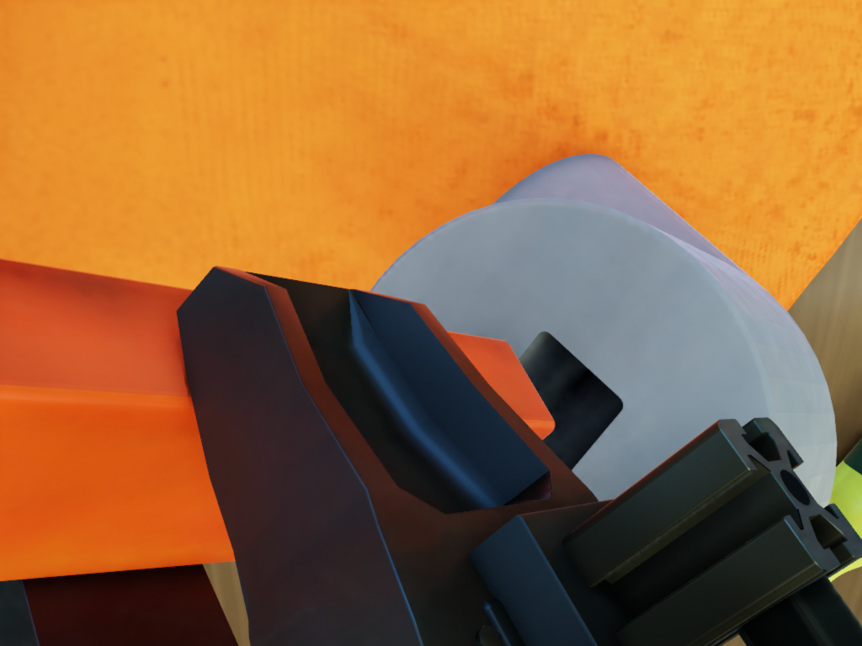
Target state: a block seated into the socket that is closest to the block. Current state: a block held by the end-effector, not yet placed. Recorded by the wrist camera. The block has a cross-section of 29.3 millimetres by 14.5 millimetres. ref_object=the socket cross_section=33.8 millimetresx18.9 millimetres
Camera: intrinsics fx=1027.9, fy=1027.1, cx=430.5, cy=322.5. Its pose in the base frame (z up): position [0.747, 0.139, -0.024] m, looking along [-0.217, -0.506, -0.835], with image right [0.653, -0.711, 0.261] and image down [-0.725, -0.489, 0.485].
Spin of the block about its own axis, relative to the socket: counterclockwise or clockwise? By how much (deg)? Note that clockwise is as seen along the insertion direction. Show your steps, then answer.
Across its leading end, its midline runs from [439, 402] to [486, 490]
Matched to the socket, that would run from [432, 410] to [493, 483]
So it's rolled about 13° clockwise
So: Clockwise, 13 degrees

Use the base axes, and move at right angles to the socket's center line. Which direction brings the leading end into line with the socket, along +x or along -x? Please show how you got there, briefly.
Move down in the image ≈ 0.0 mm, along [-0.66, -0.46, 0.59]
Move farther from the camera ≈ 5.9 mm, along [-0.74, 0.31, -0.59]
x: 0.0 × -0.66 + 5.9 × -0.74 = -4.4 mm
So: -x

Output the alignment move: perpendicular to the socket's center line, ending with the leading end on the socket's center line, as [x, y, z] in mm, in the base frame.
[-4.4, 1.8, -3.5]

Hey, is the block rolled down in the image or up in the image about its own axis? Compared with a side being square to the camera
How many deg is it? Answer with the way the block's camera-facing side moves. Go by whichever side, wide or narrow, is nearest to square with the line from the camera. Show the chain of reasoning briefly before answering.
Across its leading end, its midline runs from [439, 402] to [486, 490]
Square to the camera, that would run from [463, 392] to [460, 499]
So it's rolled about 36° up in the image
So: Up, 36 degrees

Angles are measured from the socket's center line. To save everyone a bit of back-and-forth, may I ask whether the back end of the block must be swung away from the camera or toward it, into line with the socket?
Toward

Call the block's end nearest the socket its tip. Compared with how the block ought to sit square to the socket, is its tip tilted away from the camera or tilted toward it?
Toward it

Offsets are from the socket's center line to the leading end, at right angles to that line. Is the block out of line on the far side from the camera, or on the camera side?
On the camera side, 5.9 mm.

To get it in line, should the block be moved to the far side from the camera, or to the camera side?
To the far side from the camera, 5.9 mm.

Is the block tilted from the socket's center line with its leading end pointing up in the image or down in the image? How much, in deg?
Down, 3 degrees

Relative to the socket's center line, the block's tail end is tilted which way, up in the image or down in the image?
Up

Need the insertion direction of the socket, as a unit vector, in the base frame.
[0.09, -0.83, -0.55]

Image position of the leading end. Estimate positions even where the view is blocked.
[461, 445]

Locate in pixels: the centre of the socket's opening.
[521, 442]

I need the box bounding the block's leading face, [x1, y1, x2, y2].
[374, 337, 562, 548]

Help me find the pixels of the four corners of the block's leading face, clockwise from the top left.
[374, 461], [509, 337], [562, 426], [416, 548]

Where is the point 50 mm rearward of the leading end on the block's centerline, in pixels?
[150, 436]

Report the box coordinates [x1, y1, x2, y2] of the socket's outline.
[425, 327, 626, 557]

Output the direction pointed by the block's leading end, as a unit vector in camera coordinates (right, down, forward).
[0.64, 0.11, 0.76]

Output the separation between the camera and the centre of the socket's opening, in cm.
17.1 cm

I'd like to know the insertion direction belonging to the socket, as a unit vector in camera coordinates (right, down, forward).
[0.51, 0.08, 0.86]

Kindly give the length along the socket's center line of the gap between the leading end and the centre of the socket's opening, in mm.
30.9 mm

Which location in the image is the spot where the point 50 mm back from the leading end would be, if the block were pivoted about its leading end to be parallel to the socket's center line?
[207, 457]

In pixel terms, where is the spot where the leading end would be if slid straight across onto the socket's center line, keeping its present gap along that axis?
[424, 447]

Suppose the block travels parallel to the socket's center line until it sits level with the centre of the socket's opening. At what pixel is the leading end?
[553, 441]
